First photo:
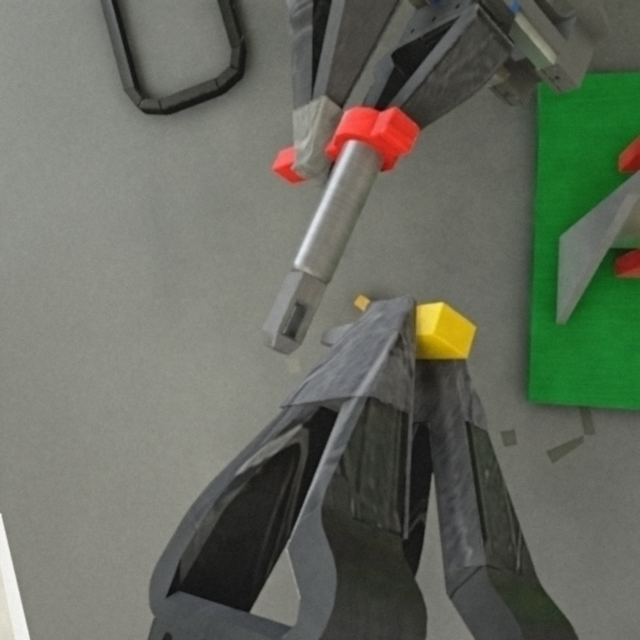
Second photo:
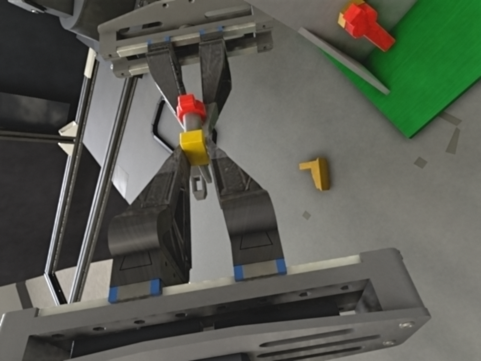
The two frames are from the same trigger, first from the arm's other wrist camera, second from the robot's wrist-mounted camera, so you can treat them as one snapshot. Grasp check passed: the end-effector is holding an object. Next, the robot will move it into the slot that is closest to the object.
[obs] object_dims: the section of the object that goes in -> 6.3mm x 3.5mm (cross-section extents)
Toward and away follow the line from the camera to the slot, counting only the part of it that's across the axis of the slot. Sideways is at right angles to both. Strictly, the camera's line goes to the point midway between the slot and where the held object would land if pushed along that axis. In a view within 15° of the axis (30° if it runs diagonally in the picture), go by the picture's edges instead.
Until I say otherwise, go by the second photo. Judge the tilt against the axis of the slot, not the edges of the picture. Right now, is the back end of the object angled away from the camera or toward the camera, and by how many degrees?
Away from the camera, 8 degrees
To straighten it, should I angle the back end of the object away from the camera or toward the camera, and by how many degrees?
Toward the camera, 8 degrees
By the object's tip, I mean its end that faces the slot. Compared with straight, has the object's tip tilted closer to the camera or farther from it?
Closer to the camera.
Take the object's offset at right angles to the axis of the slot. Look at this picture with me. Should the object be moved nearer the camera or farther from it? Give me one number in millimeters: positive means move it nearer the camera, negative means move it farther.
-5 mm
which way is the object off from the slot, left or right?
right
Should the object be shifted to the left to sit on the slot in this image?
Yes
